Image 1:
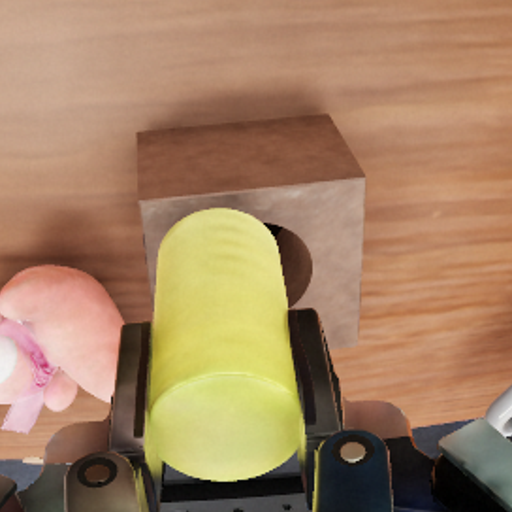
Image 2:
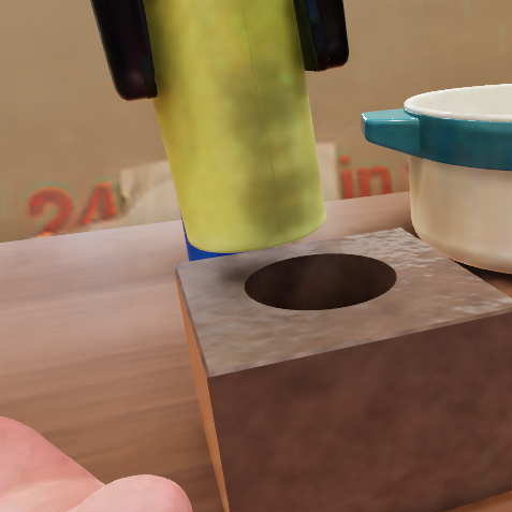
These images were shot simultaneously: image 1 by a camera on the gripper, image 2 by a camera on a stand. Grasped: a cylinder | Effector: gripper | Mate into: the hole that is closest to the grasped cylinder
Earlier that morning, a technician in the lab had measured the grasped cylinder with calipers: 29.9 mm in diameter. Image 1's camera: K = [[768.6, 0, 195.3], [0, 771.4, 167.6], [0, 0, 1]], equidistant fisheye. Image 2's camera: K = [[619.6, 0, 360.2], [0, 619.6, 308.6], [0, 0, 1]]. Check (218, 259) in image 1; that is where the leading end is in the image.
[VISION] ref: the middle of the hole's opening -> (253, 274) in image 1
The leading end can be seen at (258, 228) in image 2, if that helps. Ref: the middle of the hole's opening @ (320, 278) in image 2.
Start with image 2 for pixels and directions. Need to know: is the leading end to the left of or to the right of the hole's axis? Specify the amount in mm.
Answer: 12.2 mm left
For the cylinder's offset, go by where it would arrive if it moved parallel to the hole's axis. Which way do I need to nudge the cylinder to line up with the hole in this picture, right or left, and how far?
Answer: Right, 12.2 mm
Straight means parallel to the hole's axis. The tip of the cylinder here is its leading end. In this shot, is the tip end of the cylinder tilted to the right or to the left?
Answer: It's tilted to the right.
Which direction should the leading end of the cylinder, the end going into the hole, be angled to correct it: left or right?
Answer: left
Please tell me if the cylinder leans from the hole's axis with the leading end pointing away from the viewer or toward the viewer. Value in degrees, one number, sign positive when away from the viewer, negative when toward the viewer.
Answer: 1
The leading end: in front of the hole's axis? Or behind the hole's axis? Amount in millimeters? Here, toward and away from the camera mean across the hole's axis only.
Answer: 9.7 mm behind
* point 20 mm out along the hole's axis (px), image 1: (265, 320)
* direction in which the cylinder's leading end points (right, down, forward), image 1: [0.00, -0.46, 0.89]
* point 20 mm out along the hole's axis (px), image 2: (313, 184)
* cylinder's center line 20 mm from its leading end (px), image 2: (239, 134)
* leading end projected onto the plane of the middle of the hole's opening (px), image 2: (262, 268)
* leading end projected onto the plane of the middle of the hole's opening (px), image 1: (214, 239)
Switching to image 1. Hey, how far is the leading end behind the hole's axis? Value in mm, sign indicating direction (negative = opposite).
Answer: -13.4
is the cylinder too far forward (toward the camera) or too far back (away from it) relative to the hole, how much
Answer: too far forward, 13.4 mm
